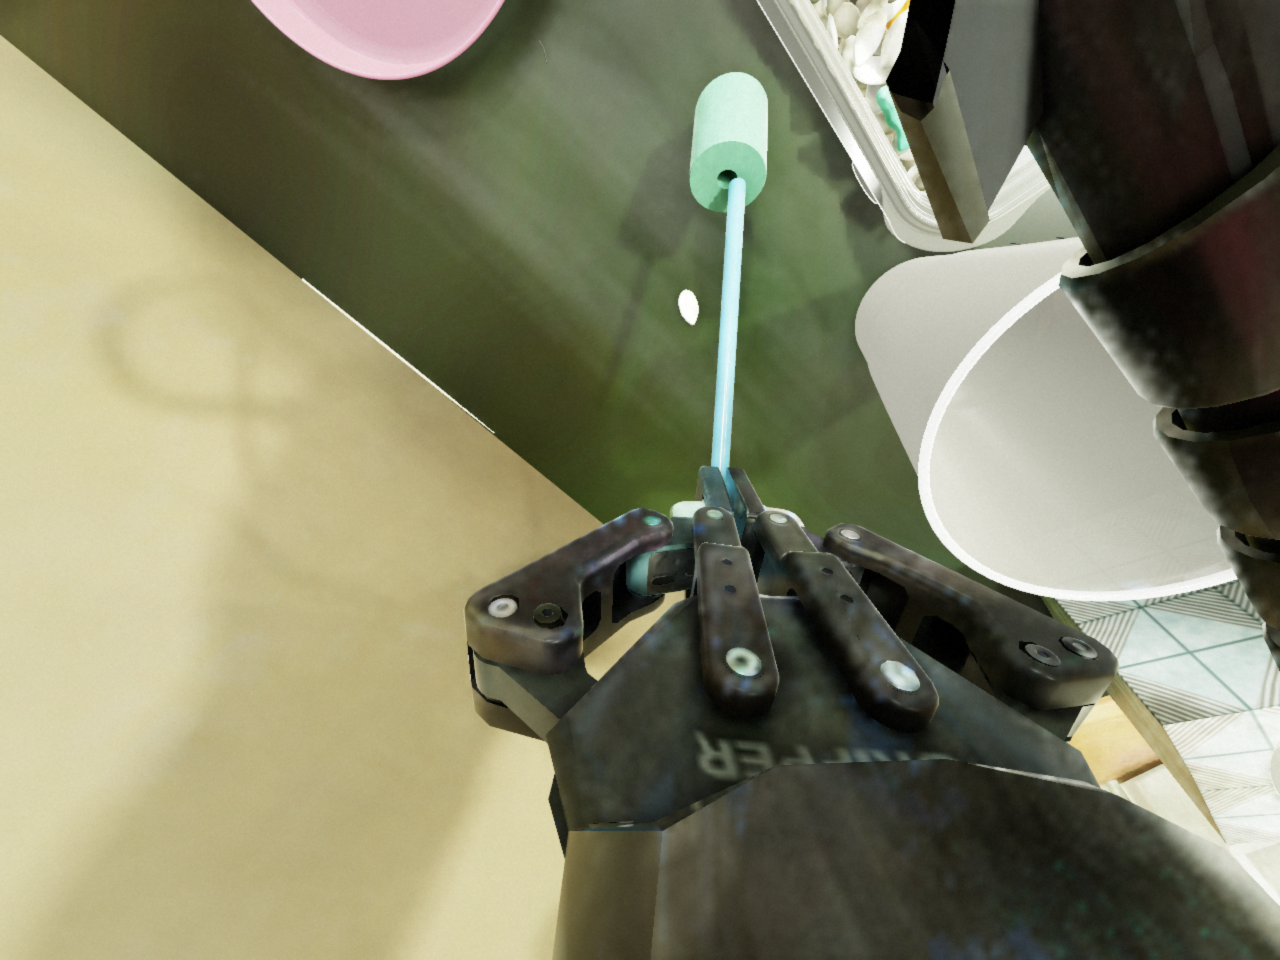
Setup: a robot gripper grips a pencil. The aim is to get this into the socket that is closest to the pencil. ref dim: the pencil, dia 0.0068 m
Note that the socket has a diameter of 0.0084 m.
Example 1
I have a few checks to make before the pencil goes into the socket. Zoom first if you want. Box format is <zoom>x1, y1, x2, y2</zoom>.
<zoom>670, 140, 790, 260</zoom>
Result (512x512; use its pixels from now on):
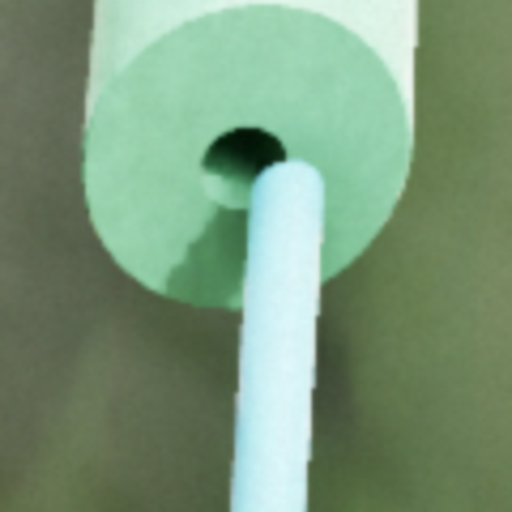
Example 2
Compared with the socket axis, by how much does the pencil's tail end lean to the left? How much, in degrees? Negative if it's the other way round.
1
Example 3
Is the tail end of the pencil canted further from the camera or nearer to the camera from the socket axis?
Further
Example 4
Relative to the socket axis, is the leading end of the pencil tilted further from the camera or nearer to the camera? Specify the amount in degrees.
Nearer, 12°
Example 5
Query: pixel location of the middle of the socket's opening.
(243, 168)
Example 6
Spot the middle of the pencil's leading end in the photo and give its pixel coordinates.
(287, 182)
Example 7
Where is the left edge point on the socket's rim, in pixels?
(199, 171)
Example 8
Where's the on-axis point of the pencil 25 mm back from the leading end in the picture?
(272, 428)
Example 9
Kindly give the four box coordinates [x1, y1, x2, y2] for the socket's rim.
[199, 126, 288, 209]
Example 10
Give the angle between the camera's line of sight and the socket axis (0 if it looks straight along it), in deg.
38°
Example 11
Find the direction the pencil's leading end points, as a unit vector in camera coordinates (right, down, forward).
[0.08, -0.99, 0.10]
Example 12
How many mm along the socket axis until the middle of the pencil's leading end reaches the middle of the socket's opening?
2.1 mm
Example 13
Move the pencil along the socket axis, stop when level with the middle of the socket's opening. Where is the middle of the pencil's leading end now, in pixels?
(288, 165)
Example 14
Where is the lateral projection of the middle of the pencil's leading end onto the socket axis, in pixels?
(242, 184)
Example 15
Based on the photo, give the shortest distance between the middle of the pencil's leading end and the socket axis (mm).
4.2 mm
